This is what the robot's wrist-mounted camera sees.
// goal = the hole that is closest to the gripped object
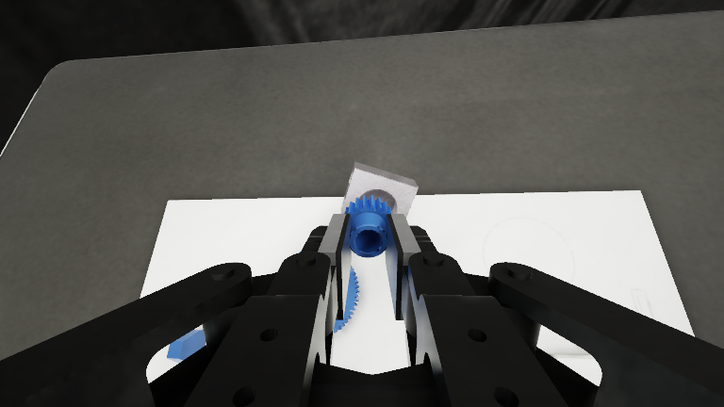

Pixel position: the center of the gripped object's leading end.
(368, 217)
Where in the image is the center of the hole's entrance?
(376, 209)
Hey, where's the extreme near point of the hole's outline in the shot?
(374, 189)
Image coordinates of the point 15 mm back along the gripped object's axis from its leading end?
(368, 234)
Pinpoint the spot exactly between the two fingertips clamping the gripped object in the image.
(368, 243)
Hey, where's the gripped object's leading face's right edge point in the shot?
(392, 215)
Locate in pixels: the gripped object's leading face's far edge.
(370, 238)
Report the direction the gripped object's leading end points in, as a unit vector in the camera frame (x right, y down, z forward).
[0.01, -0.42, 0.91]
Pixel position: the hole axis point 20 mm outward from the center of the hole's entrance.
(378, 224)
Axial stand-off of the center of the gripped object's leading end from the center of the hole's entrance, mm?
28.1 mm
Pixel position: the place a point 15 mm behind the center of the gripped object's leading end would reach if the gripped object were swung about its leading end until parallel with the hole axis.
(368, 232)
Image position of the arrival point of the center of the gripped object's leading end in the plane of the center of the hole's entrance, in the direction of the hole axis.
(367, 196)
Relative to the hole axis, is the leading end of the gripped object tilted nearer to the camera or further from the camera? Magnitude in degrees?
nearer, 4°
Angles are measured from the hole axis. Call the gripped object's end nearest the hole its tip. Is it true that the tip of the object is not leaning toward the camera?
No
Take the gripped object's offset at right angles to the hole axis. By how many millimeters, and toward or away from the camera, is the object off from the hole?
7.7 mm toward the camera.
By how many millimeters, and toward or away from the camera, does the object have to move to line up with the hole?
7.7 mm away from the camera.
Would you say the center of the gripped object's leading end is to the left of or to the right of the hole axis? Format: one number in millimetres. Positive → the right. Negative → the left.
-4.5
